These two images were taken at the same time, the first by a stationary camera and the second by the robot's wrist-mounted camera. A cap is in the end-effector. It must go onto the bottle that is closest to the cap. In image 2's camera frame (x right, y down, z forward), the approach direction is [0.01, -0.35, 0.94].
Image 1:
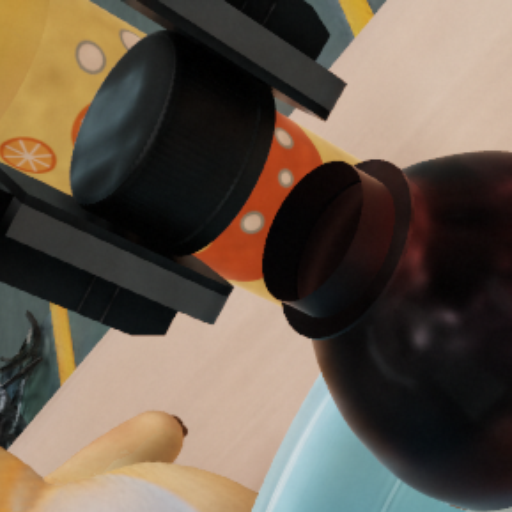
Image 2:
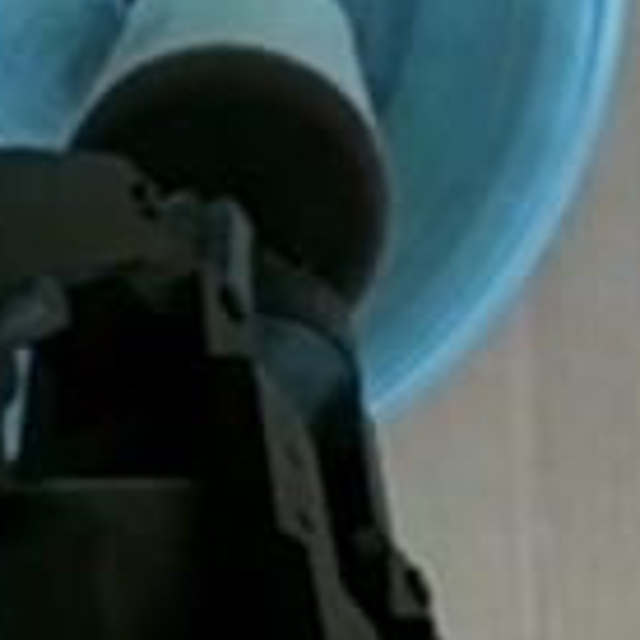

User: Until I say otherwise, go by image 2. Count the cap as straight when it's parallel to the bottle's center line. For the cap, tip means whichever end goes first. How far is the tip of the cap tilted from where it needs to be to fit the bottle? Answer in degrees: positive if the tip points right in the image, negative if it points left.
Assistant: -2°
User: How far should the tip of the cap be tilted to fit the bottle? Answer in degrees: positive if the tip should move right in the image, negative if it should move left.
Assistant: +2°
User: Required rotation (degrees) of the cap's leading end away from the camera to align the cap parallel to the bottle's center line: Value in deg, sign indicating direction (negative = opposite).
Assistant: -1
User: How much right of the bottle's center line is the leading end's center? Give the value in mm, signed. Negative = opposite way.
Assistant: 6
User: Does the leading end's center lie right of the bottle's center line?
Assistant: Yes
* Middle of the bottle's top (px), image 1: x=342, y=247
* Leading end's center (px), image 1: x=215, y=167
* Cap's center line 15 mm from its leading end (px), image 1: x=134, y=123
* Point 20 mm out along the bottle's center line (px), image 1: x=246, y=197
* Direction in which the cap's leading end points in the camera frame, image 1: [0.72, 0.36, 0.60]
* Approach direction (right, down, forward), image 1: [0.71, 0.34, 0.62]
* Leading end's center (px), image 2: x=253, y=353
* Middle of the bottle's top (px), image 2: x=216, y=297
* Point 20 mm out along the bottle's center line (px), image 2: x=211, y=352
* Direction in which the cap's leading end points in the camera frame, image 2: [-0.02, -0.35, 0.94]
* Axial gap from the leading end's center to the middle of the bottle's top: 24 mm
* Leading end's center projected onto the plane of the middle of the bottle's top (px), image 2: x=255, y=287
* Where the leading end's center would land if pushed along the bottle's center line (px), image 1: x=329, y=227
